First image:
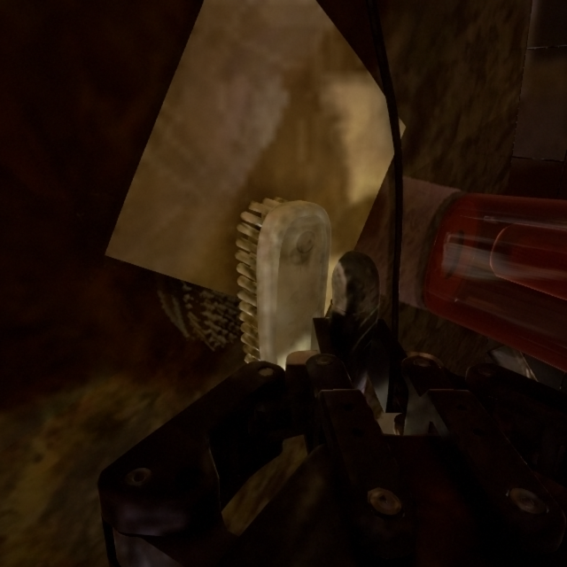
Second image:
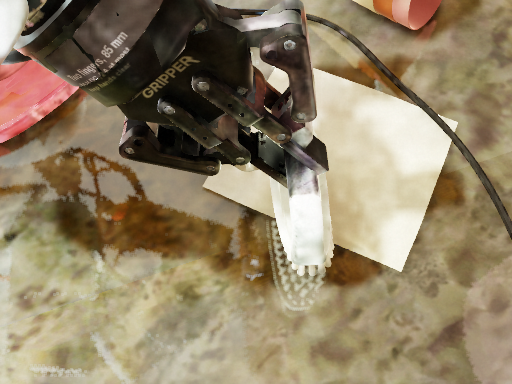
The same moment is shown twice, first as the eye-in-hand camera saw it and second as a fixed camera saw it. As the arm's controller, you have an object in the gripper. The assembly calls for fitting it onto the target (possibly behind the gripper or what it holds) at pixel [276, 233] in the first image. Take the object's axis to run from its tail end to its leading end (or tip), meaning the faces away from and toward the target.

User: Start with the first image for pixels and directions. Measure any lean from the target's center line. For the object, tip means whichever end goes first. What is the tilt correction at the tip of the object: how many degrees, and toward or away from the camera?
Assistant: 1.5° toward the camera
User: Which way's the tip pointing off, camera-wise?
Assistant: Away from the camera.
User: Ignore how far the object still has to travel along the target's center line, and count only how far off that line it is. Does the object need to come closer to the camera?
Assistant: No.
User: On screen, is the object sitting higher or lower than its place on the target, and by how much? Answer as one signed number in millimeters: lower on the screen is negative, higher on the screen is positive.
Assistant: -33 mm
